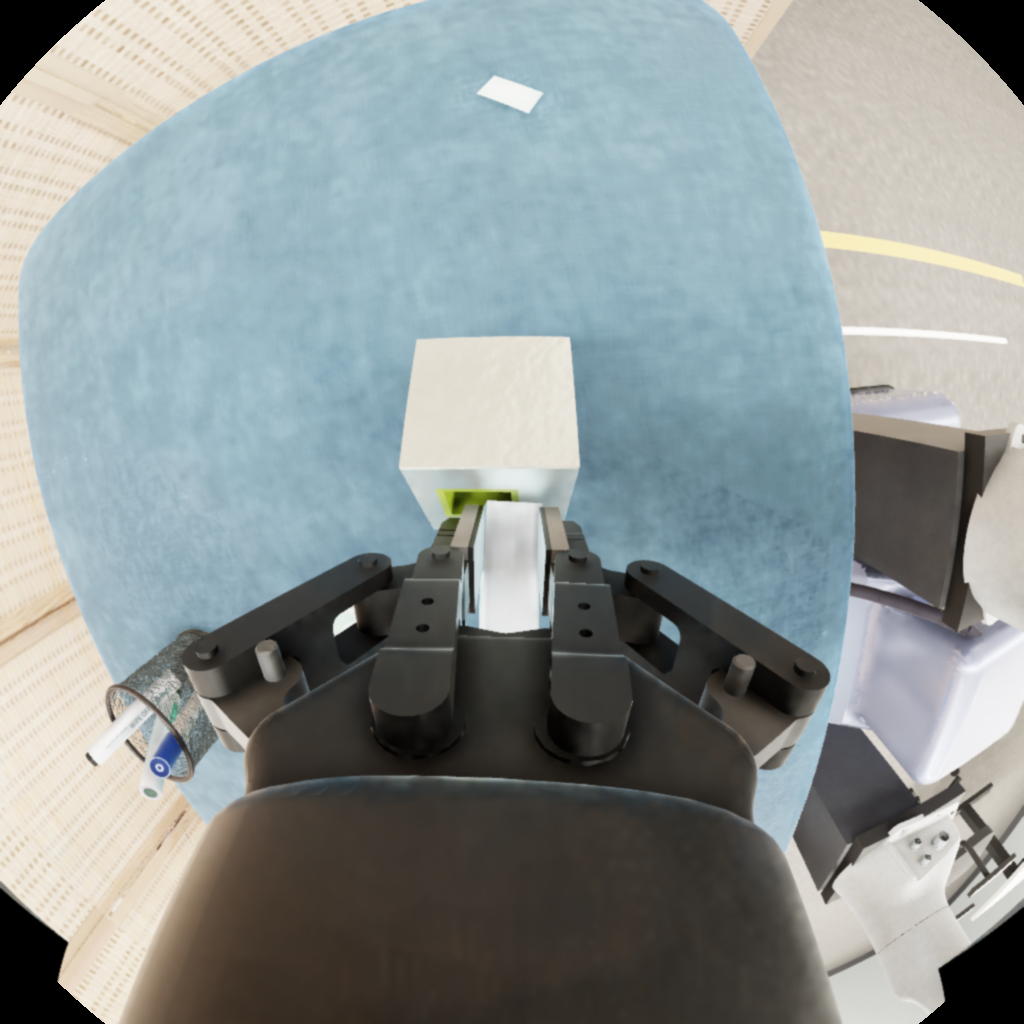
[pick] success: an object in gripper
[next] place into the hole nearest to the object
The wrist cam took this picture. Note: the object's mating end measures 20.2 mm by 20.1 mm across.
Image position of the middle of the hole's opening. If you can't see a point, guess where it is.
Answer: (479, 503)
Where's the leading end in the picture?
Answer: (510, 507)
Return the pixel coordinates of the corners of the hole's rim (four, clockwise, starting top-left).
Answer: (442, 491), (511, 491), (512, 514), (452, 514)
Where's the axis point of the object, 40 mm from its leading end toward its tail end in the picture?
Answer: (510, 616)
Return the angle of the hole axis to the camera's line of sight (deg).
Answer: 69 deg
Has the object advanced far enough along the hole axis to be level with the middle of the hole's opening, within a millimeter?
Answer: Yes
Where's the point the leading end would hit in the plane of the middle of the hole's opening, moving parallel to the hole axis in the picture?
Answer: (510, 505)
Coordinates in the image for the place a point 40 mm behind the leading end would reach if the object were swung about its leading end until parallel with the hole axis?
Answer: (510, 616)
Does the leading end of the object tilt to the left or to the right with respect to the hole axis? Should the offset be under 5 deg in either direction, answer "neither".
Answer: neither
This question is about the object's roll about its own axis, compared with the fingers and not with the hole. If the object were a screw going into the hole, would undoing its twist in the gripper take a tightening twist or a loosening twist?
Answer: It would take a loosening twist of 9 degrees.
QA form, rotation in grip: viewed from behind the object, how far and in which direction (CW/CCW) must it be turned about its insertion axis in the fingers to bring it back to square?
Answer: 9° CCW
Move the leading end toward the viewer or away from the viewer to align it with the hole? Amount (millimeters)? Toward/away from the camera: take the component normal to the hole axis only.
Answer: Toward, 1.5 mm
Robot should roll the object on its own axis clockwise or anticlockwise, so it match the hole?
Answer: anticlockwise
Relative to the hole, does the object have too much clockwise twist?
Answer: Yes.
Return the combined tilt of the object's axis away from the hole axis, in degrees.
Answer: 1 deg
